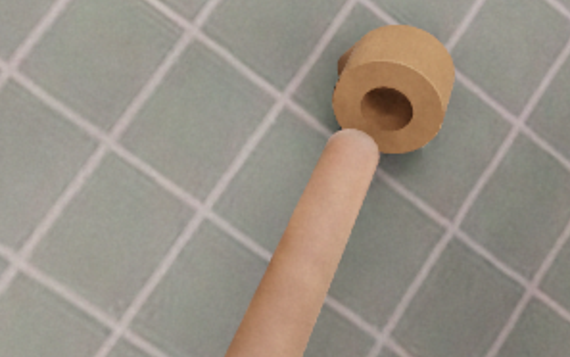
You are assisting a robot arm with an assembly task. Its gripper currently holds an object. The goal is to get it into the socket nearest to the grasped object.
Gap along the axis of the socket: 0.0205 m
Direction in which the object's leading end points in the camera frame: [0.35, -0.68, 0.65]
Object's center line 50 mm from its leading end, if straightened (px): (301,274)
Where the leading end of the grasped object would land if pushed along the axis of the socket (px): (372,103)
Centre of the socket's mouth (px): (386,109)
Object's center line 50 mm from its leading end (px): (299,276)
